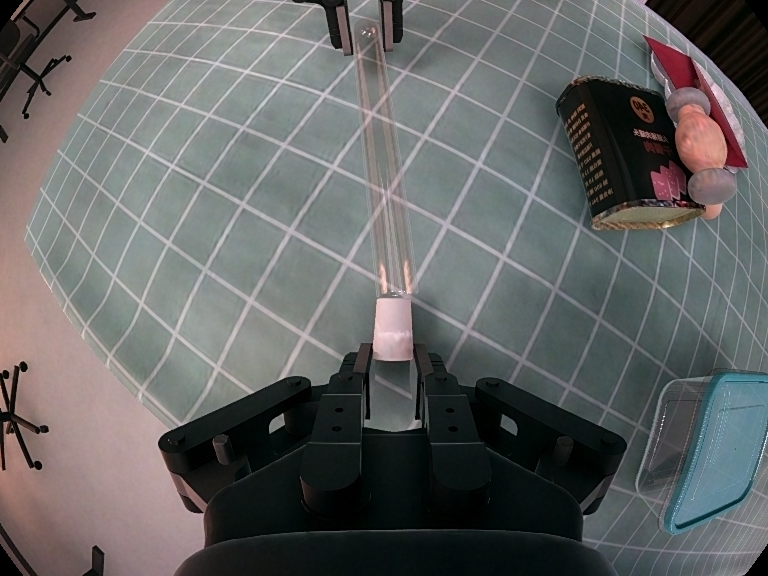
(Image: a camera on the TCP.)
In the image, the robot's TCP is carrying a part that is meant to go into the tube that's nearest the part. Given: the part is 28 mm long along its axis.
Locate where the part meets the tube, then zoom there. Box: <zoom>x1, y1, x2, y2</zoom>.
<zoom>340, 280, 440, 380</zoom>
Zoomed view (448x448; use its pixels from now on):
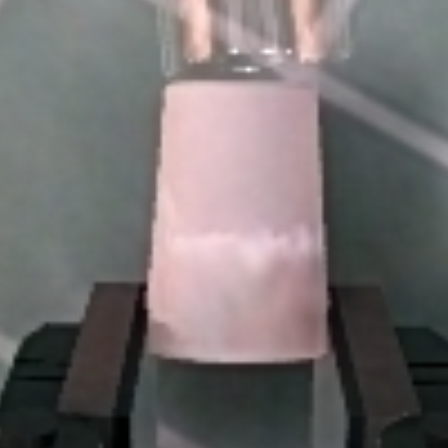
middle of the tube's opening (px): [257, 65]
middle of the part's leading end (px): [241, 84]
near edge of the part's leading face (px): [240, 80]
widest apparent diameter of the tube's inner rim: 173 px
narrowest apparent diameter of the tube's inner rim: 15 px
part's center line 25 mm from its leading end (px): [237, 322]
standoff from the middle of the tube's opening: 2 mm
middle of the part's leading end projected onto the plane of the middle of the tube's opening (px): [239, 67]
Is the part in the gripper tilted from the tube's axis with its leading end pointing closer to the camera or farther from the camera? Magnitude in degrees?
closer, 1°
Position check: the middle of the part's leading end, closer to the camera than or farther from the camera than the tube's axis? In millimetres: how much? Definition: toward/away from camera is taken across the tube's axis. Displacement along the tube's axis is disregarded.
Unclear from this view: somewhere between 5 mm closer and 18 mm farther. A closer look or another angle would help.
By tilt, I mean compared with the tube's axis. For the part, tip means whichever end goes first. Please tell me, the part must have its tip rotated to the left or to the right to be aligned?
To the left.
